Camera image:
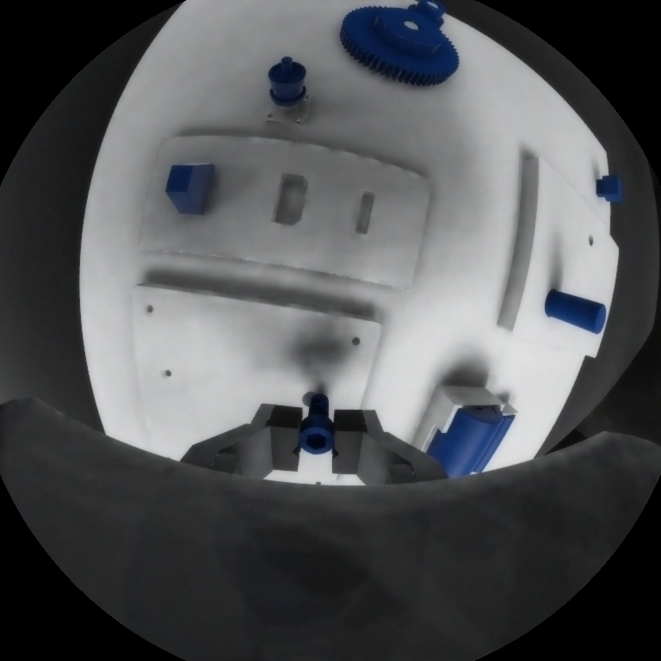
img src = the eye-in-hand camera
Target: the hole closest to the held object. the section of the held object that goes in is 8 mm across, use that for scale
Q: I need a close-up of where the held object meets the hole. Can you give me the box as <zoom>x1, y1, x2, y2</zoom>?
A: <zoom>270, 360, 370, 460</zoom>
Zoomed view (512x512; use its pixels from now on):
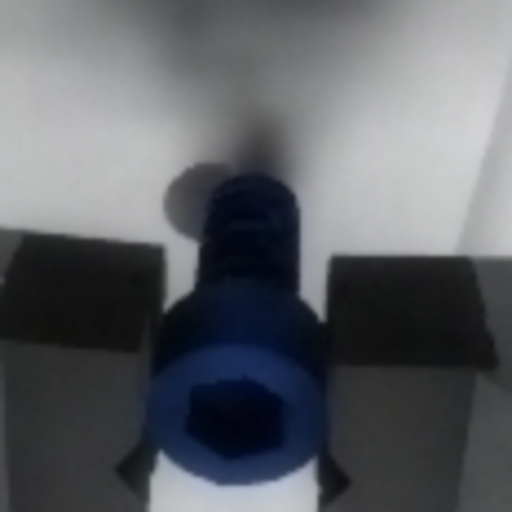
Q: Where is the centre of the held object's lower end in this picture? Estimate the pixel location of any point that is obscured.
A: (252, 211)
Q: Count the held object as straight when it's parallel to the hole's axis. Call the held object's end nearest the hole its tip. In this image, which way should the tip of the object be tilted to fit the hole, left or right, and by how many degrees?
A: Left, 6 degrees
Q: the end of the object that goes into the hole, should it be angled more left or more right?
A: left
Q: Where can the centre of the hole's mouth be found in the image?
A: (211, 204)
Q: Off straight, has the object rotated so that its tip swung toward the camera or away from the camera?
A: Away from the camera
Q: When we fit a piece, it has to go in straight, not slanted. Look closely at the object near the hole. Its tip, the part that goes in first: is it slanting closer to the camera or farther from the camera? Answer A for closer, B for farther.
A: B
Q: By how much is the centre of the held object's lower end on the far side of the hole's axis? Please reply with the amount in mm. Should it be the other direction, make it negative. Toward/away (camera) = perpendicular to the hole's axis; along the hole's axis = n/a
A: -0.6
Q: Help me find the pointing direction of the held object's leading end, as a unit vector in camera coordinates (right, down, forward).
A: [0.00, -0.23, 0.97]
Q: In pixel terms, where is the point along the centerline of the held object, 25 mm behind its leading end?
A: (239, 389)
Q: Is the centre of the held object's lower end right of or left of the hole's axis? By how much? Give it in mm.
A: Right, 3.5 mm
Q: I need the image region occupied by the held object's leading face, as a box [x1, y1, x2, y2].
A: [205, 169, 300, 251]
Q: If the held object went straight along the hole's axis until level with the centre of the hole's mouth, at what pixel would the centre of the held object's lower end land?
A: (250, 193)
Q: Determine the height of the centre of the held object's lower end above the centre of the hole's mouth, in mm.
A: 2.8 mm
